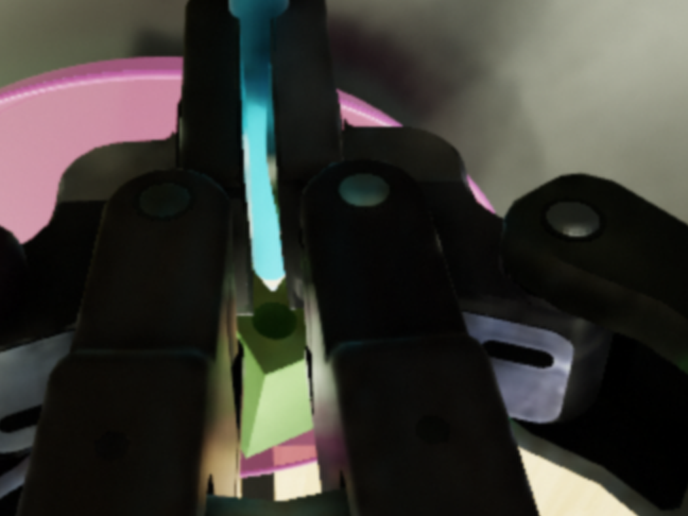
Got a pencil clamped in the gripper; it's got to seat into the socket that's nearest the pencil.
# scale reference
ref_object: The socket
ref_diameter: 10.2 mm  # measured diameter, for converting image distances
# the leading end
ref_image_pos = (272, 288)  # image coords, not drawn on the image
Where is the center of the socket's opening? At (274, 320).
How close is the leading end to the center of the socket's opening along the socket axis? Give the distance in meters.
0.0152 m
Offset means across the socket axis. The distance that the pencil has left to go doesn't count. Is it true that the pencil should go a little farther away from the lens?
Yes
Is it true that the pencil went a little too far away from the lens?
No
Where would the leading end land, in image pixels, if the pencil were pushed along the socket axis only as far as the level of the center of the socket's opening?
(263, 330)
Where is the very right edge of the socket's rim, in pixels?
(296, 325)
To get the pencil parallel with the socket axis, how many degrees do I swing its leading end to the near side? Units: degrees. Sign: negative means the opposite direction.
19
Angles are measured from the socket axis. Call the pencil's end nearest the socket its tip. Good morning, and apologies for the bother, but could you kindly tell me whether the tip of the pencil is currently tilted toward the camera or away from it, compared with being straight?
Away
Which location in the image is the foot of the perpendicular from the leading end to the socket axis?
(283, 279)
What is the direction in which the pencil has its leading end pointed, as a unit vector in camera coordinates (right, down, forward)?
[-0.02, 0.39, 0.92]
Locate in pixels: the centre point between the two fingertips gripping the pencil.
(261, 56)
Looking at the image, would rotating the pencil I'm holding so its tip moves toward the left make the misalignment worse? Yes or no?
No
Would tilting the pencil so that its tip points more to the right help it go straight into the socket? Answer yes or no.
no
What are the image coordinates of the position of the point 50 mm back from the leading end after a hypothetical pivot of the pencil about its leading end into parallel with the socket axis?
(309, 115)
